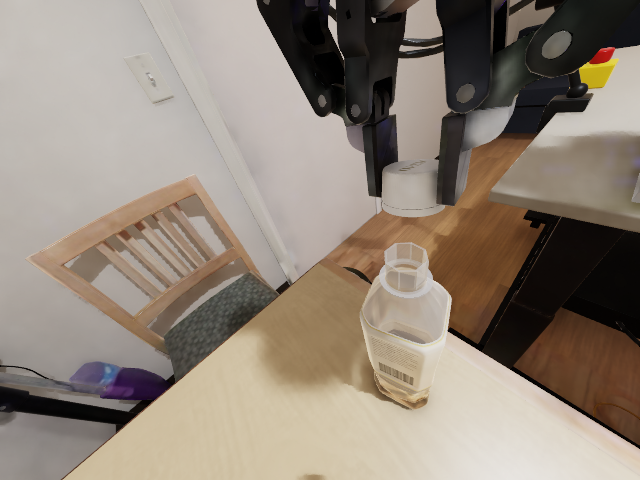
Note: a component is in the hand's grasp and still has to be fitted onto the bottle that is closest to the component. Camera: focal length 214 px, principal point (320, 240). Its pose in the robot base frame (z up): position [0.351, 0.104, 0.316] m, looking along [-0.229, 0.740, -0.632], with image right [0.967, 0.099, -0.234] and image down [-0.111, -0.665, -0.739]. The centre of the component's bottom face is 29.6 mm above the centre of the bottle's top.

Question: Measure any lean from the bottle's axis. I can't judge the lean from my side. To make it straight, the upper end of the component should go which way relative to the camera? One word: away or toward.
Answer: toward

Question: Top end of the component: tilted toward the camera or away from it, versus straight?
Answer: Away

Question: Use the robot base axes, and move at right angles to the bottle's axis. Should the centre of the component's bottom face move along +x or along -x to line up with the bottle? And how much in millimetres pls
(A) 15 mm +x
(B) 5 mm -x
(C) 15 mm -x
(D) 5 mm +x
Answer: B

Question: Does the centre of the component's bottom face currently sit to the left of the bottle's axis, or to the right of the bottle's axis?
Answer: Right

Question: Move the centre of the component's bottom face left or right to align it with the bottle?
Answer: Left

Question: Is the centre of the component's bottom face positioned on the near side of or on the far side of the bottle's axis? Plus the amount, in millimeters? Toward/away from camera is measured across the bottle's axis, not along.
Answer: 10 mm to the far side

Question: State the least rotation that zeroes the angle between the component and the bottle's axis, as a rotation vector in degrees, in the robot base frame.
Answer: [10, -3, 0]

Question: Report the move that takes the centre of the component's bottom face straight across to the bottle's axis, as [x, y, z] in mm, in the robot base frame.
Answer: [-4.6, -9.5, 0.0]
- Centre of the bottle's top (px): (405, 256)
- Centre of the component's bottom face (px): (412, 205)
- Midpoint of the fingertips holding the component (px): (413, 193)
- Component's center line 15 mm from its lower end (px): (413, 177)
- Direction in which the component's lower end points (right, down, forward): [0.17, 0.85, 0.50]
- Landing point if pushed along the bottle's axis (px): (410, 244)
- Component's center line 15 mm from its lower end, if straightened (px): (413, 179)
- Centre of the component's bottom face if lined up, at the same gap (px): (406, 216)
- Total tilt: 10.6 degrees
